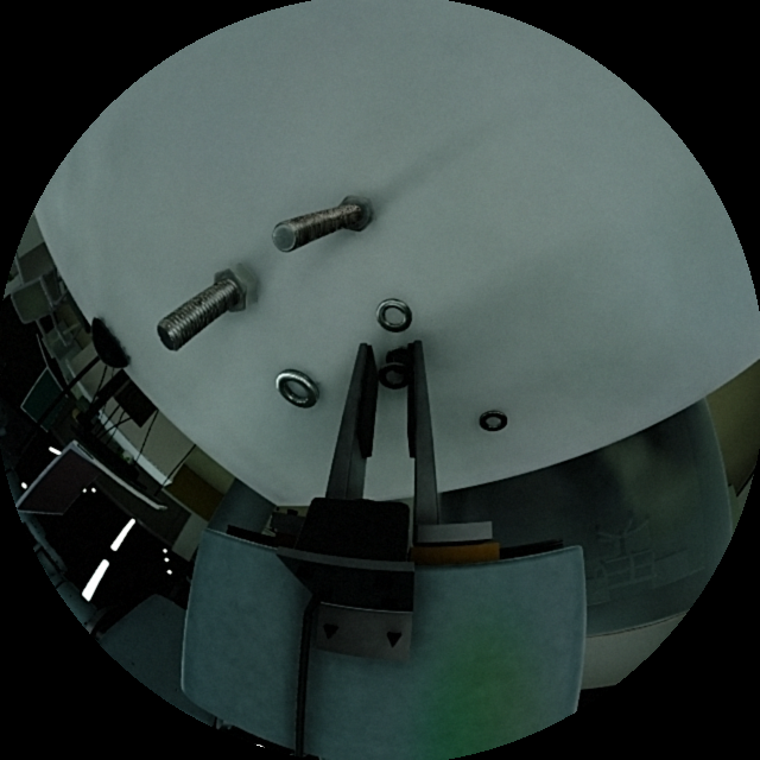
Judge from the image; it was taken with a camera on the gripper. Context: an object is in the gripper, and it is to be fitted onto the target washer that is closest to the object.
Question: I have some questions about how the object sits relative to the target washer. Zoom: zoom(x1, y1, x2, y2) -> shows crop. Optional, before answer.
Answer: zoom(350, 310, 470, 430)
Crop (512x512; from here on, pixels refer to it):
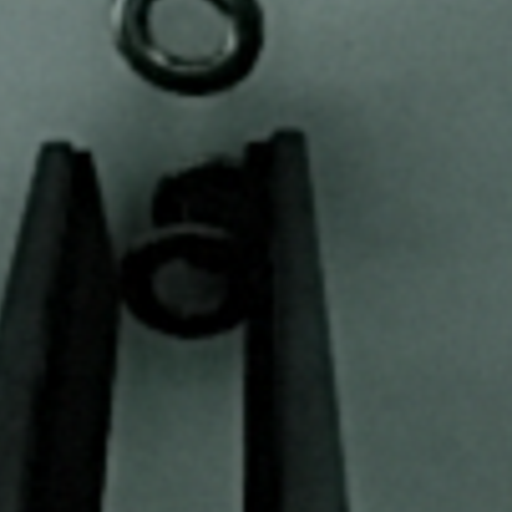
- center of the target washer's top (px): (219, 220)
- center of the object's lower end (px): (189, 278)
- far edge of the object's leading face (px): (172, 327)
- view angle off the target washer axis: 39°
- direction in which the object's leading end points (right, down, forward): [0.09, -0.66, 0.74]
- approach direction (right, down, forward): [0.28, -0.64, 0.72]
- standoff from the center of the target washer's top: 4.3 mm
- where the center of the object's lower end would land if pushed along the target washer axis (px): (197, 259)

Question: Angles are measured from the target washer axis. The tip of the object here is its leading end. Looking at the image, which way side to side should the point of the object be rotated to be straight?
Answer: Right

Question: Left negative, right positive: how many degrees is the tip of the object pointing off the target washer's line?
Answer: -11°

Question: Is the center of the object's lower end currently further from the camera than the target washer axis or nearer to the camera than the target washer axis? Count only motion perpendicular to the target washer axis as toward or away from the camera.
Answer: further

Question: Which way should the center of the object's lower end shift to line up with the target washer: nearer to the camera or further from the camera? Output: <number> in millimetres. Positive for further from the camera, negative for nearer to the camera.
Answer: -8.1
